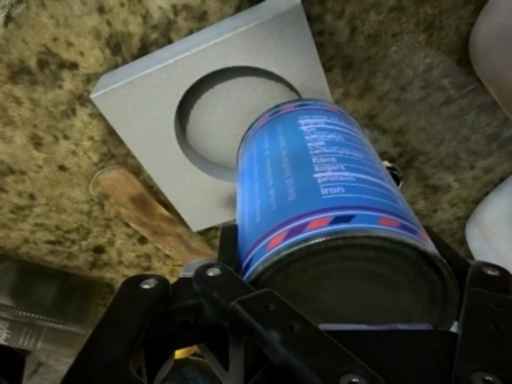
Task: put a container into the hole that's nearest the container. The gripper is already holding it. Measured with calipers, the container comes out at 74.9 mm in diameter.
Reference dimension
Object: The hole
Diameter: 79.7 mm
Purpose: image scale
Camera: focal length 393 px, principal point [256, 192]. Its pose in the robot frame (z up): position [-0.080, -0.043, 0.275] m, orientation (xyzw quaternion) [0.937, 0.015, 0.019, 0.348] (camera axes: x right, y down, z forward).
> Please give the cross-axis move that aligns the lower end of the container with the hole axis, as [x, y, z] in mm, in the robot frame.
[-34.3, 7.4, 0.0]

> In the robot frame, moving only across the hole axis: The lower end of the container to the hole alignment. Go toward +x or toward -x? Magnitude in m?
0.0343 m -x

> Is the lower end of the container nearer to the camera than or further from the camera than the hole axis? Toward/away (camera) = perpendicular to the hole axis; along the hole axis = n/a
Further

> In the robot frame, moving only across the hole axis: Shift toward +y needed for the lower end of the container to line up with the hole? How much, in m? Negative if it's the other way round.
0.0074

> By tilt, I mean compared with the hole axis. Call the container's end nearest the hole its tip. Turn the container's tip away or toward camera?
toward

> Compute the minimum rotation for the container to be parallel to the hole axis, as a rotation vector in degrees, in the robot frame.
[8, 0, 0]
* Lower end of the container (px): [302, 161]
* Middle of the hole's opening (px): [242, 130]
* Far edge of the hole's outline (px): [250, 182]
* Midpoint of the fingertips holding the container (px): [320, 236]
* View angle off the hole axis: 32.0°
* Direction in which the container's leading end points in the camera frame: [-0.03, -0.54, 0.84]
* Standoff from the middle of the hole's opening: 0.0193 m
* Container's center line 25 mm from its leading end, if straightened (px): [308, 190]
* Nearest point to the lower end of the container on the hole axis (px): [242, 149]
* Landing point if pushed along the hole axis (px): [298, 142]
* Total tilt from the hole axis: 7.9°
